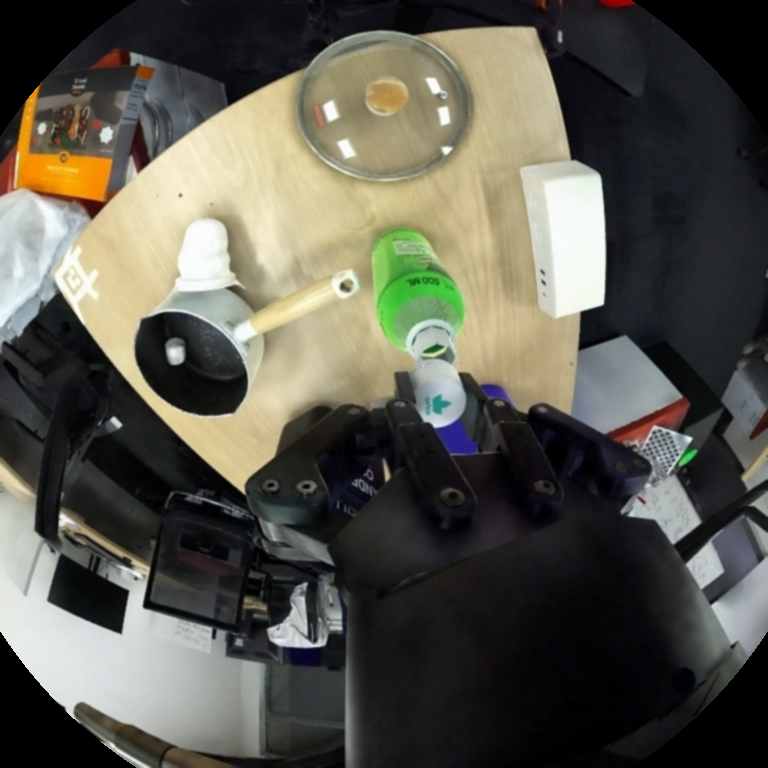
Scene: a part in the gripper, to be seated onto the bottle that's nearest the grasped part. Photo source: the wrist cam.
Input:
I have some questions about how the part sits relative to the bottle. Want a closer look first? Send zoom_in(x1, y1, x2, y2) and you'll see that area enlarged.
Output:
zoom_in(360, 310, 480, 430)
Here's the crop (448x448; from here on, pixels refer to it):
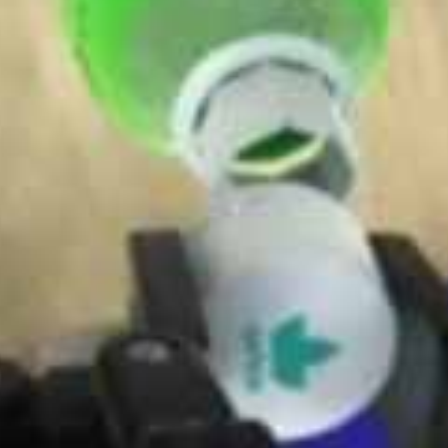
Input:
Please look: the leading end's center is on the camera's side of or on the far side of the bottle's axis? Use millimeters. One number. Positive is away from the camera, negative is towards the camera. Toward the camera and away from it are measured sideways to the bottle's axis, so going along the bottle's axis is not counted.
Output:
+0.7
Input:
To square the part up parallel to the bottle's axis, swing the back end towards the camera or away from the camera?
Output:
away
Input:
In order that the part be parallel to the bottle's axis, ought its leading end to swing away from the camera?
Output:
no
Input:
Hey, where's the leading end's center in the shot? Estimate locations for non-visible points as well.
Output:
(268, 272)
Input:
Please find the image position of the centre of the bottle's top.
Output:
(288, 185)
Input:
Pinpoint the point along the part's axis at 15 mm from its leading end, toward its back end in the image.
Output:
(284, 330)
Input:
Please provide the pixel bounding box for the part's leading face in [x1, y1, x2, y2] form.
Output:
[167, 181, 367, 356]
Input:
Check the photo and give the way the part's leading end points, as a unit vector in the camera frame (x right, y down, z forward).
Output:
[-0.01, -0.52, 0.85]
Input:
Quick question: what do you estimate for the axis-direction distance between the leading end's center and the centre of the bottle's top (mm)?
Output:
17.7 mm
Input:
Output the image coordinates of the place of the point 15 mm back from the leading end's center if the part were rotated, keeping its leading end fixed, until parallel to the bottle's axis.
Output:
(286, 344)
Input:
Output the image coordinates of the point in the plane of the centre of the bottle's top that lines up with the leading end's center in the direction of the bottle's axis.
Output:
(249, 199)
